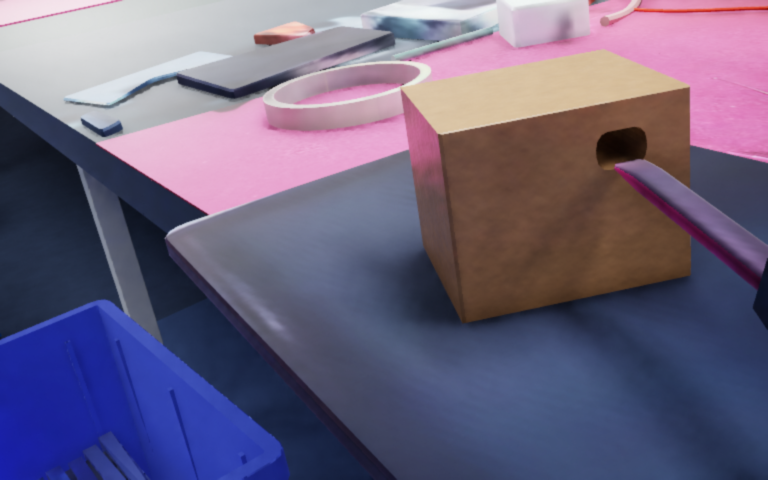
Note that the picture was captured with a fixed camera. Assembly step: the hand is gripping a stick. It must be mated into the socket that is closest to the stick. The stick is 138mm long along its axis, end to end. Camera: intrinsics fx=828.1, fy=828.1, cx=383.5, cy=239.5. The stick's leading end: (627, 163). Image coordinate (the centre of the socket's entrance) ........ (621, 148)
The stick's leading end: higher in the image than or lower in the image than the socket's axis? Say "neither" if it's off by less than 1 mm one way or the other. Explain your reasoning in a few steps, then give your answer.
Leading end at (627, 163), socket at (621, 148)
Gap along the axis ≈ 5.1 mm
Pushed straight in, it lands at (618, 156)
Its miss has a component of 8.0 px toward the bottom of the picture
Scale that way ≈ 4.23 px/mm
Offset = 8.0 / 4.23 = 1.9 mm
So: lower
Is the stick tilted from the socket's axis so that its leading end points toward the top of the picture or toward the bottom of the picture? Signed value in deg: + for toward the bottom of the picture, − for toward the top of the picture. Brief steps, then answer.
Leading end at (627, 163)
50 mm back along its center line: (749, 257)
If it were straight, that would be at (751, 248)
The difference has a component of 8.6 px toward the bottom of the picture
At about 5.52 px/mm, that's 8.6 / 5.52 = 1.6 mm
Its rear end leans asin(1.6 / 50) = 2° that way, so its leading end points toward the top of the picture
So: -2
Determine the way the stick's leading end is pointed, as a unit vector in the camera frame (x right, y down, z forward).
[-0.15, -0.40, 0.90]
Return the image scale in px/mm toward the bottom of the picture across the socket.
4.2
